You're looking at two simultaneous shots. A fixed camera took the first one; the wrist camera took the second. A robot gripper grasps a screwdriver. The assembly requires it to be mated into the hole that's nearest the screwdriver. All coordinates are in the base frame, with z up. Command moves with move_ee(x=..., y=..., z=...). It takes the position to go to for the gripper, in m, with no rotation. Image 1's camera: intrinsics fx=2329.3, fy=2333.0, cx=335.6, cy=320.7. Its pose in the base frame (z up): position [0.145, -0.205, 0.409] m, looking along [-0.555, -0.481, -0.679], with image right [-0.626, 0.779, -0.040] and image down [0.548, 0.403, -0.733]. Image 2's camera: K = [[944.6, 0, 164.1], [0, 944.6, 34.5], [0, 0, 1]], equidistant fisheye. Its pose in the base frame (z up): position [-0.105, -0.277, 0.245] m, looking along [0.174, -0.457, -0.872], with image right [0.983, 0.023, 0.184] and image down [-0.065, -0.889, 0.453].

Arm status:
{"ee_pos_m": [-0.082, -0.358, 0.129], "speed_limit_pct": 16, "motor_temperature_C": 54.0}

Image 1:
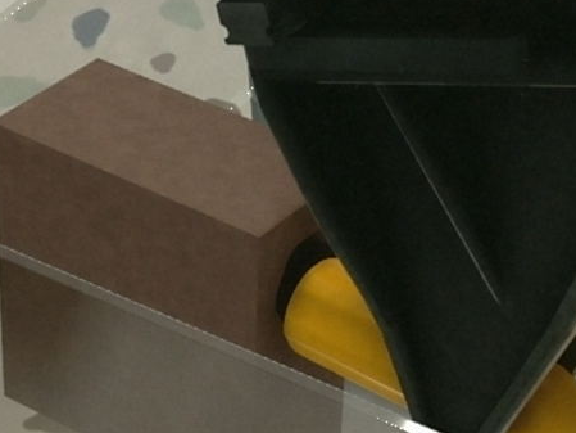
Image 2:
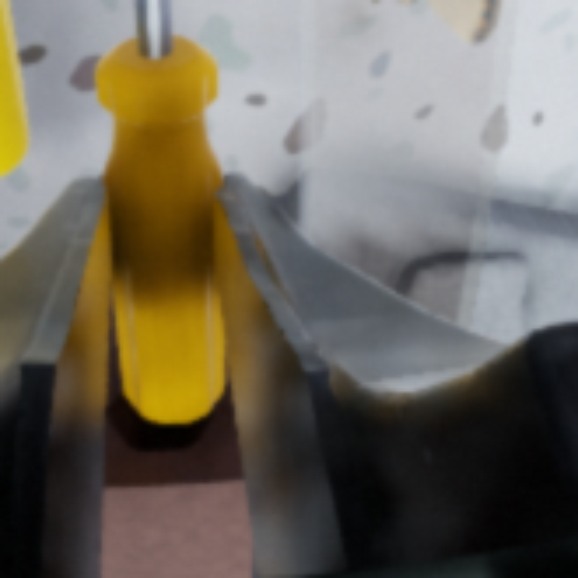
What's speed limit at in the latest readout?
16%
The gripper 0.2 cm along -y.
move_ee(x=-0.082, y=-0.360, z=0.129)
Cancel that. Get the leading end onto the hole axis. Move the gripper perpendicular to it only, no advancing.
move_ee(x=-0.085, y=-0.358, z=0.131)
